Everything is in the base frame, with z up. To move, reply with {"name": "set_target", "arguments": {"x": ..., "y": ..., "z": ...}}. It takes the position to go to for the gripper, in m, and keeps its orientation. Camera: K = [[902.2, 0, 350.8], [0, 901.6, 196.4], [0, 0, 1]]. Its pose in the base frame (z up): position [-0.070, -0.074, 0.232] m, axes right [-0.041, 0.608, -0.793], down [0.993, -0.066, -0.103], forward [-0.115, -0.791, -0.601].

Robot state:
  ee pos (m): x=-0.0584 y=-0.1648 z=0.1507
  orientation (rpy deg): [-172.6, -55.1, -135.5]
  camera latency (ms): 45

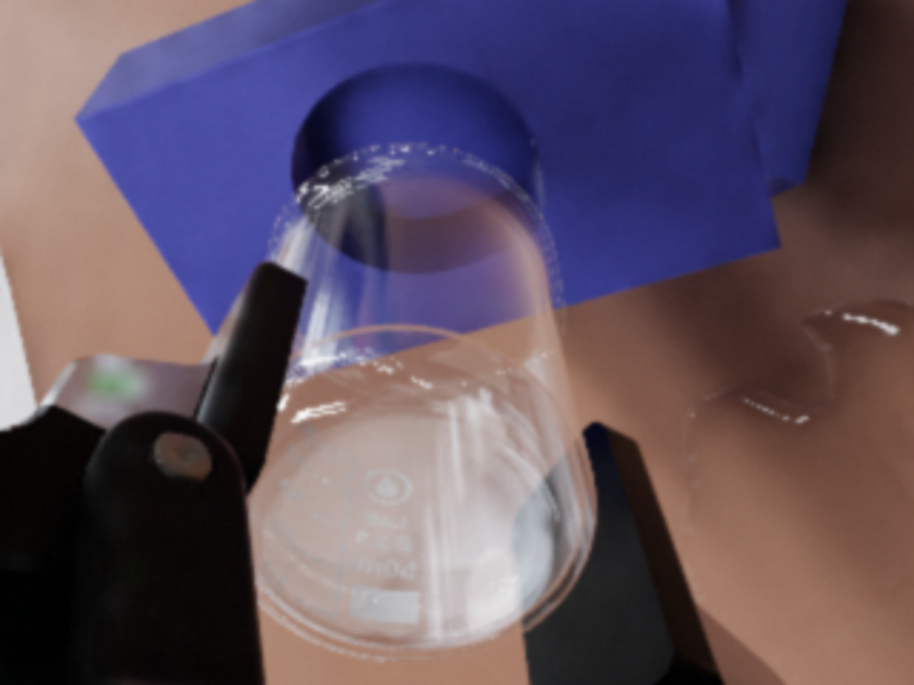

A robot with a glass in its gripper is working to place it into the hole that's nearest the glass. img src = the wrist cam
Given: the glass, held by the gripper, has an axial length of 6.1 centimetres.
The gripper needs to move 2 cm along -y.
{"name": "set_target", "arguments": {"x": -0.0584, "y": -0.1848, "z": 0.1507}}
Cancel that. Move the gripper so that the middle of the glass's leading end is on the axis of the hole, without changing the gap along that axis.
{"name": "set_target", "arguments": {"x": -0.0583, "y": -0.1648, "z": 0.1505}}
